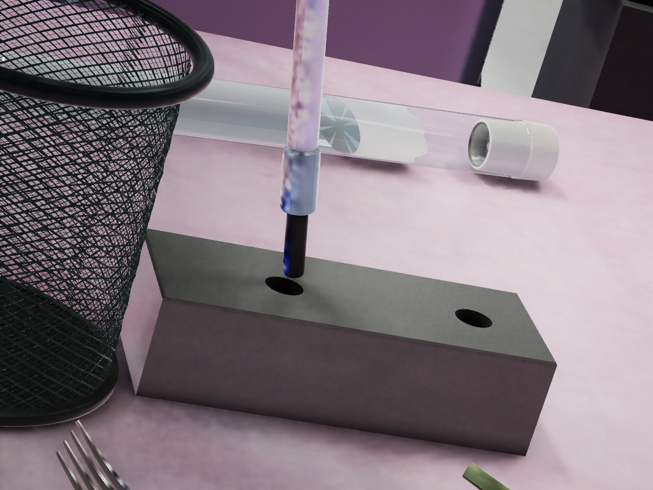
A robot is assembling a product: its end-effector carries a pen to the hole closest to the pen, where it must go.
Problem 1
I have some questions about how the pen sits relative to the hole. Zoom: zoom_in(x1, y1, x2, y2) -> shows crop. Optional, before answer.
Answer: zoom_in(220, 150, 370, 300)
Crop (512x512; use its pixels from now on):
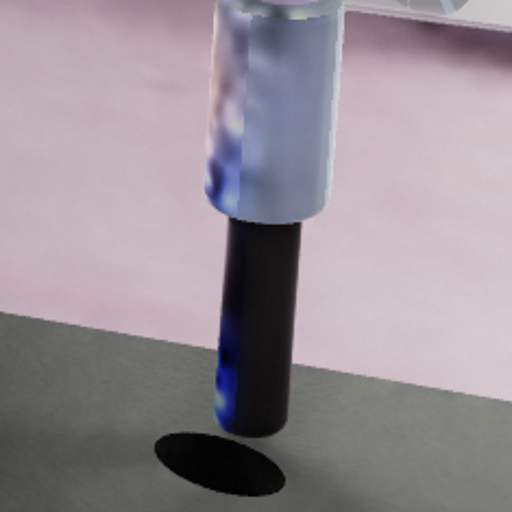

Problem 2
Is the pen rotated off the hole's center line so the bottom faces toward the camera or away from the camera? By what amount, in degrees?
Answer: 0.0 degrees

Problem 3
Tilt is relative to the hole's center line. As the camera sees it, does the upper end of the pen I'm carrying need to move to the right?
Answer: Yes

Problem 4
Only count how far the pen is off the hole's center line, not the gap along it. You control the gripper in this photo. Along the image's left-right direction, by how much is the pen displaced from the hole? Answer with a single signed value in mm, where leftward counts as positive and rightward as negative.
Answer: -1.5 mm

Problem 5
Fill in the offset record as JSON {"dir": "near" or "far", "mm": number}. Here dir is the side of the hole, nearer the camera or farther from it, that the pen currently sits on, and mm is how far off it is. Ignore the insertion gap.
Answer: {"dir": "far", "mm": 4.4}

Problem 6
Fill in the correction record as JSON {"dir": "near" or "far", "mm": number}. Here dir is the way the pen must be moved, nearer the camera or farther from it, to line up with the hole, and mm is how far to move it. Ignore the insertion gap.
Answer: {"dir": "near", "mm": 4.4}

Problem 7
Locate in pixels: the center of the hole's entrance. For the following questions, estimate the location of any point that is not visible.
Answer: (219, 464)

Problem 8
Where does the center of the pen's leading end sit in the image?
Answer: (249, 428)

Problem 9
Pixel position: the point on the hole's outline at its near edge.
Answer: (212, 490)

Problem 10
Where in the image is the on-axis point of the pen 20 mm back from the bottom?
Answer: (266, 195)

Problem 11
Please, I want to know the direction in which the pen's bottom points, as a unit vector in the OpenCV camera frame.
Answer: [-0.07, 0.93, 0.37]

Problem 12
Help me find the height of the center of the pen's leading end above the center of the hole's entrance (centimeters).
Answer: 0.19

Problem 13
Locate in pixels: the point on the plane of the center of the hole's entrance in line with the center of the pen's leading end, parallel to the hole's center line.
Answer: (243, 448)
